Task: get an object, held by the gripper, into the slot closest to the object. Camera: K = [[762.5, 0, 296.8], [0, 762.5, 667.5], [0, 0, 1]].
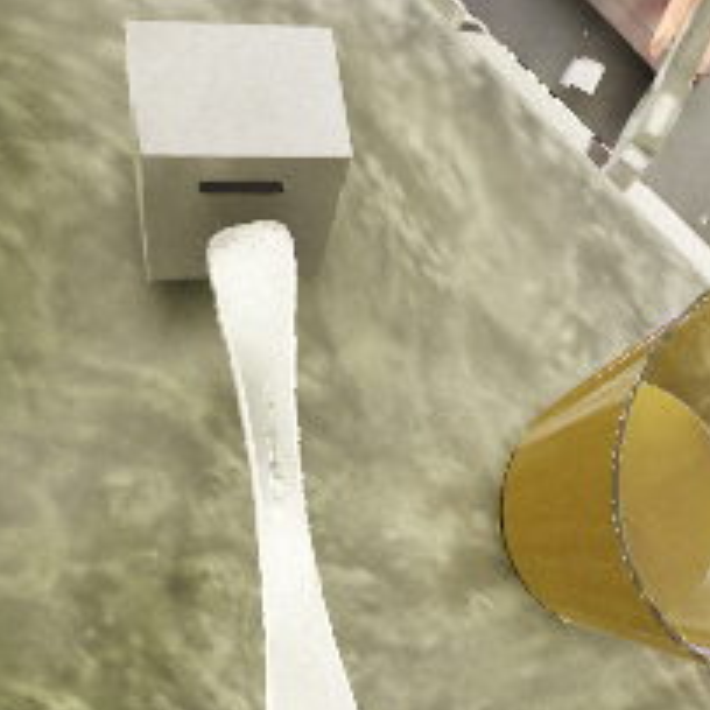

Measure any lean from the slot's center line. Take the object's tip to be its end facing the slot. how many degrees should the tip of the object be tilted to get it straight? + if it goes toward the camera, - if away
+20°
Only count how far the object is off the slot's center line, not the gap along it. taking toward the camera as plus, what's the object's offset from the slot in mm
+2.6 mm
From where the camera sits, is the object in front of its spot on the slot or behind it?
in front
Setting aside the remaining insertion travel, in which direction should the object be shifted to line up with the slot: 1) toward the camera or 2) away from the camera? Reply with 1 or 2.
2
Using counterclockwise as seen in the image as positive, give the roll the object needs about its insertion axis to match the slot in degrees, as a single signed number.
-14
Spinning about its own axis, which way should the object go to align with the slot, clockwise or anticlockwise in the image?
It should go clockwise.
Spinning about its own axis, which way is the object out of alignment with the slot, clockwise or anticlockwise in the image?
It's out anticlockwise.
